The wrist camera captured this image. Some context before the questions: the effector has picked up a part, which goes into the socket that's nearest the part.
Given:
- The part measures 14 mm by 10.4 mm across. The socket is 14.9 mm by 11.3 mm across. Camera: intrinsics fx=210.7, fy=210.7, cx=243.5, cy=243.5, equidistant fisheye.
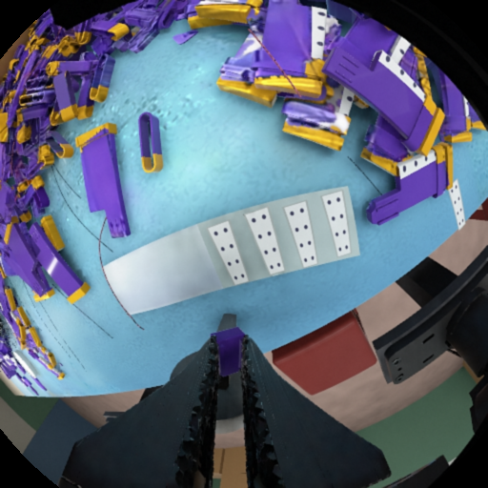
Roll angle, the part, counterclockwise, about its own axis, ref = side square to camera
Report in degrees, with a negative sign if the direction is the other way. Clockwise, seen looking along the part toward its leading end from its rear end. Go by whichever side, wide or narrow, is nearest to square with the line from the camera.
25
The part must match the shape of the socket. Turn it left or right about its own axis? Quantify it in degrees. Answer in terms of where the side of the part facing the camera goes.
33° left
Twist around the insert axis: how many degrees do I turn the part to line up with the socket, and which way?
33°, clockwise
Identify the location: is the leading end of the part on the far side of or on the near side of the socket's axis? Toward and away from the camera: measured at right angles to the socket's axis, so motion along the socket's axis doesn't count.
near side
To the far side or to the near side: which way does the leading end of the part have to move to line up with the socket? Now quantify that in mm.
2.9 mm to the far side
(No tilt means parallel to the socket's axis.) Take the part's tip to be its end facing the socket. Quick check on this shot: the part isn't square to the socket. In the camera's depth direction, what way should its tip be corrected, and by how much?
Away from the camera, 5°
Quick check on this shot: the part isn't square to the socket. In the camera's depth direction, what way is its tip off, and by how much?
Toward the camera, 5°
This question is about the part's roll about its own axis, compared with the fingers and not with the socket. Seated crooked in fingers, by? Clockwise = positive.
-27°
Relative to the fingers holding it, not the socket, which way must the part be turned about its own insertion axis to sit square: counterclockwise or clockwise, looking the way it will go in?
Clockwise
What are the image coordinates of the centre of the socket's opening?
[215, 380]
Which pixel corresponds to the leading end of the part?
[227, 370]
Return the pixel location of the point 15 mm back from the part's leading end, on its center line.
[227, 348]
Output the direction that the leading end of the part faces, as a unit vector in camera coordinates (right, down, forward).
[-0.04, 0.97, 0.23]
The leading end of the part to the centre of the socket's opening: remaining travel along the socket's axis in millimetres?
12.7 mm
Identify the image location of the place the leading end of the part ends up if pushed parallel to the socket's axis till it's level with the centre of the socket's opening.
[228, 384]
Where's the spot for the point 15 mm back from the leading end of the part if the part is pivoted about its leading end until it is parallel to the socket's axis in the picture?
[227, 350]
